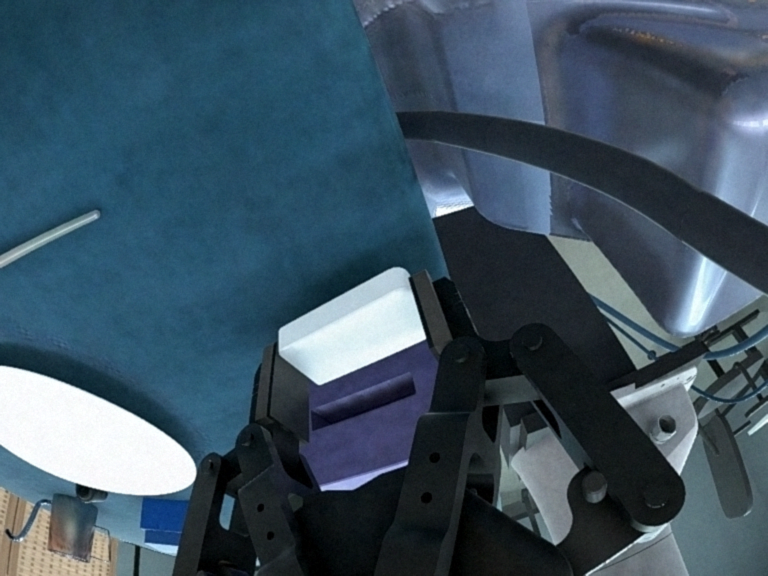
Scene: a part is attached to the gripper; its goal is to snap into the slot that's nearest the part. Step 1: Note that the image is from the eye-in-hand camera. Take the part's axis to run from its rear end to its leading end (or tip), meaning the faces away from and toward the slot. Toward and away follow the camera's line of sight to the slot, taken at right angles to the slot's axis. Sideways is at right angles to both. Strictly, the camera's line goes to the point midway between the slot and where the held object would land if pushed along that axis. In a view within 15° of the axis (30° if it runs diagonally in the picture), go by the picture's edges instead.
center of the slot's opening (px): [360, 402]
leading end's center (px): [374, 350]
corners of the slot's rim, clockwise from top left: [310, 409], [411, 371], [416, 393], [312, 431]
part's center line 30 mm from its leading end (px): [336, 309]
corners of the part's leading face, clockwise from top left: [316, 363], [432, 310], [440, 333], [318, 386]
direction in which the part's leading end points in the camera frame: [0.43, 0.59, 0.68]
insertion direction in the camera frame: [0.42, 0.61, 0.67]
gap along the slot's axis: 31 mm
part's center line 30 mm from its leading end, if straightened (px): [337, 307]
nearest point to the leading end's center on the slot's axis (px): [325, 373]
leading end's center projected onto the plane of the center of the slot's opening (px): [403, 382]
